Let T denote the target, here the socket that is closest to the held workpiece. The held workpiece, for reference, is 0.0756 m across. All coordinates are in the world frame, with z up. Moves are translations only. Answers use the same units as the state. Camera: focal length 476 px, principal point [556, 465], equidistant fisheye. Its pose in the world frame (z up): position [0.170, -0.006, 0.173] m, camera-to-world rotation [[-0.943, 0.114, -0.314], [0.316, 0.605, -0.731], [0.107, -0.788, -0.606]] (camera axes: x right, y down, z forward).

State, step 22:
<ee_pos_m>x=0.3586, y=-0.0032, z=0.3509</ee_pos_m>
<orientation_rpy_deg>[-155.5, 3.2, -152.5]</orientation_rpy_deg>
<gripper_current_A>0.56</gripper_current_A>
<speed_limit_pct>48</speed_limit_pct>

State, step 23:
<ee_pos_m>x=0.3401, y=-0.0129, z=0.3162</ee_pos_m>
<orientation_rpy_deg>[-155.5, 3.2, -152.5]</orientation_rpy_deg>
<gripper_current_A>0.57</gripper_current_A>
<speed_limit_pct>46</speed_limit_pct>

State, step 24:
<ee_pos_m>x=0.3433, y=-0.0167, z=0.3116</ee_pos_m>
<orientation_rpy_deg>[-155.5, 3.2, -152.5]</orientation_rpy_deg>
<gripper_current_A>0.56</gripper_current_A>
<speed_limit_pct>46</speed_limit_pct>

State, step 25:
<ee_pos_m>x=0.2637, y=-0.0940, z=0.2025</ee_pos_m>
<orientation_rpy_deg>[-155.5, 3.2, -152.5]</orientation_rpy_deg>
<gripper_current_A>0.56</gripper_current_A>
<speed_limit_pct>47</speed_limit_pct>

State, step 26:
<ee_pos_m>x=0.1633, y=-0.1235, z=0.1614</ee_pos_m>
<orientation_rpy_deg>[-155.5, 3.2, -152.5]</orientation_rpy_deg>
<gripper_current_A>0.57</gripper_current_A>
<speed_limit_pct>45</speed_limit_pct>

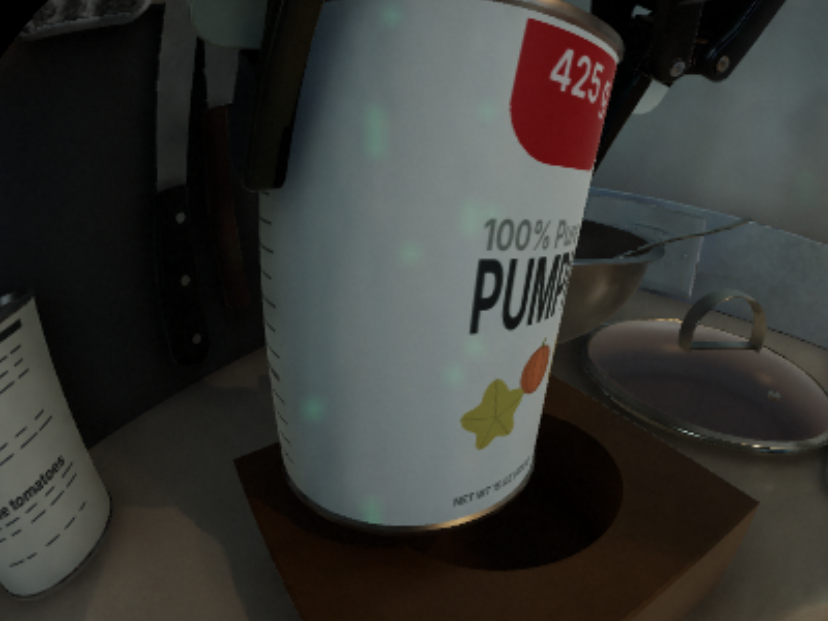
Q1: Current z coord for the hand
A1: 0.1614
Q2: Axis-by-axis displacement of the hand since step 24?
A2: x=-0.1800, y=-0.1068, z=-0.1502
